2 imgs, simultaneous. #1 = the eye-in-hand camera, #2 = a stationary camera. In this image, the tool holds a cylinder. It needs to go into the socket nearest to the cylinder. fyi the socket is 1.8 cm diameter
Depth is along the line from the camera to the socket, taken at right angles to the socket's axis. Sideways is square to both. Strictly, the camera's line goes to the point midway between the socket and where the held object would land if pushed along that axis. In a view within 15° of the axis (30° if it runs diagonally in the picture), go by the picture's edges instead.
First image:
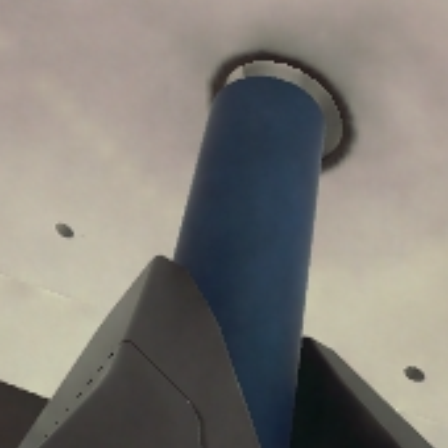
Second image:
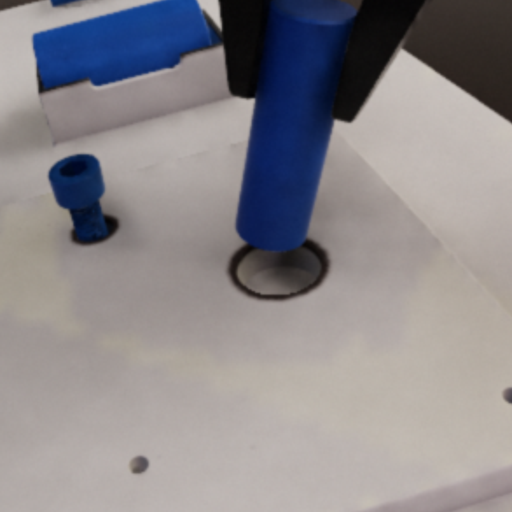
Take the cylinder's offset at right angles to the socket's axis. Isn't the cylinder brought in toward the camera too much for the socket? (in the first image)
Yes
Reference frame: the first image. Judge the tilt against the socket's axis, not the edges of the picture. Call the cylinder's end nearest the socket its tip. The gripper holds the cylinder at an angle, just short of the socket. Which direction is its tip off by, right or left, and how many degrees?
Left, 14 degrees
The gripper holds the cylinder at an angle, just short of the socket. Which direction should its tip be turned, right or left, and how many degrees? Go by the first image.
Right, 14 degrees
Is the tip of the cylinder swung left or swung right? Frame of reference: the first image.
It's swung left.
